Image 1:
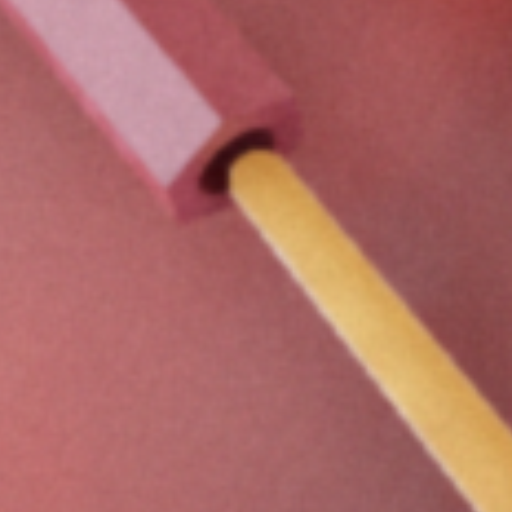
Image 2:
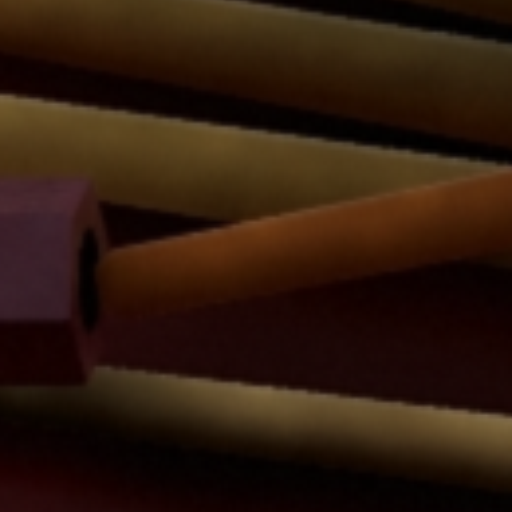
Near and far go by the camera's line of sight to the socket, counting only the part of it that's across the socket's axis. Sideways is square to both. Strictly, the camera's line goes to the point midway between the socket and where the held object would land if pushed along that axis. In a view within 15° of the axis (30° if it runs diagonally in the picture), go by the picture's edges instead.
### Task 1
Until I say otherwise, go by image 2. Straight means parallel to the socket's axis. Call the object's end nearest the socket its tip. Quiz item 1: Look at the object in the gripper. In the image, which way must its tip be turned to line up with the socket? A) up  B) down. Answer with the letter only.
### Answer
A
